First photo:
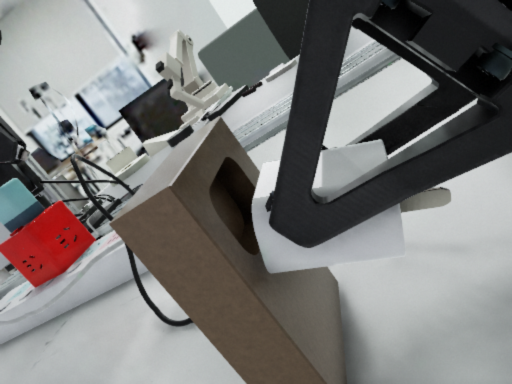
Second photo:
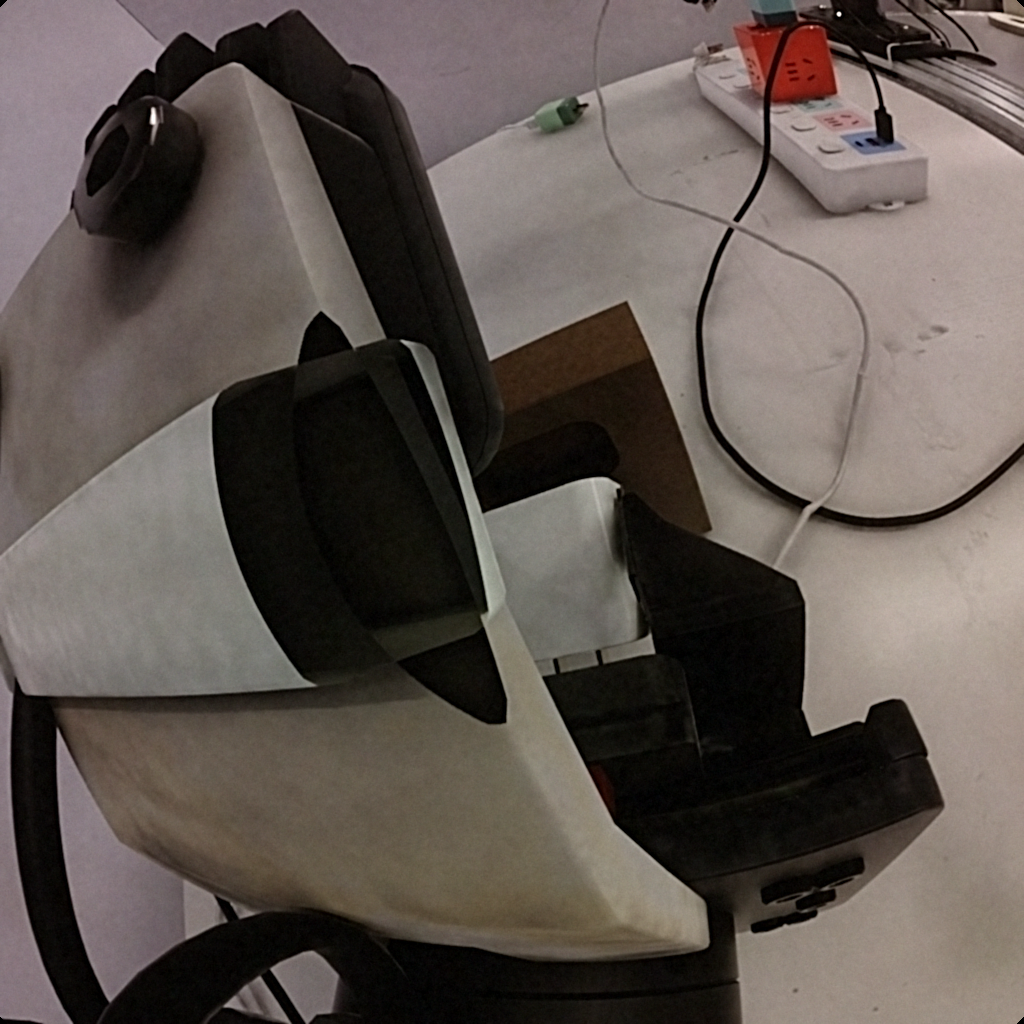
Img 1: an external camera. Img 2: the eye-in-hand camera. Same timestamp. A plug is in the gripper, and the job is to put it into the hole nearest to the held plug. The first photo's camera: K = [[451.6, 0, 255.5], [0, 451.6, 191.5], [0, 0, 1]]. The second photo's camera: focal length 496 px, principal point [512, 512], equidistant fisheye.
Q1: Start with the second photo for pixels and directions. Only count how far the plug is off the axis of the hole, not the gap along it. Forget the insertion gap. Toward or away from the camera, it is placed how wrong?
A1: Too far away from the camera

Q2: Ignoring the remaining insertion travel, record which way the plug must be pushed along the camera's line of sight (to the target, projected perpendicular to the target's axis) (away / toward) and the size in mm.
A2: Toward, 8.1 mm

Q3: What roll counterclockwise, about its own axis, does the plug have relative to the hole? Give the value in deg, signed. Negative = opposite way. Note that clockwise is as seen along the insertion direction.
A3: 3.8

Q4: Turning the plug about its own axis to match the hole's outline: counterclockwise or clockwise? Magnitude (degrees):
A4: clockwise, 3.8 degrees

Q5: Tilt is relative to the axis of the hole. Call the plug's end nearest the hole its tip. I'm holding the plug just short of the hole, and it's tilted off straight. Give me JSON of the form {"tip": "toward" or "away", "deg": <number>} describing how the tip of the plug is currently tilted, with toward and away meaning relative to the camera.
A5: {"tip": "toward", "deg": 19.8}

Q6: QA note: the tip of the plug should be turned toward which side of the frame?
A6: Right

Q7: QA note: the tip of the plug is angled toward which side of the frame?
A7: Left
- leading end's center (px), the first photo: [267, 213]
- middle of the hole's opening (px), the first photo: [241, 202]
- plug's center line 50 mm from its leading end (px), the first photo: [419, 189]
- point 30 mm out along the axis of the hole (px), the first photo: [314, 159]
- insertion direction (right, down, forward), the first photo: [-0.82, 0.48, 0.32]
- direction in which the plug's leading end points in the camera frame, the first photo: [-0.96, 0.16, 0.23]
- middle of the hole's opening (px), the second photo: [541, 469]
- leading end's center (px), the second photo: [545, 504]
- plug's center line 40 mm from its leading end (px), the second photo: [577, 643]
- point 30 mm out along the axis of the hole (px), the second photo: [555, 566]
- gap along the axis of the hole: 6.5 mm
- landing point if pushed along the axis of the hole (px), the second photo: [542, 486]
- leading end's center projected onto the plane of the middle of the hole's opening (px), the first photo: [252, 222]
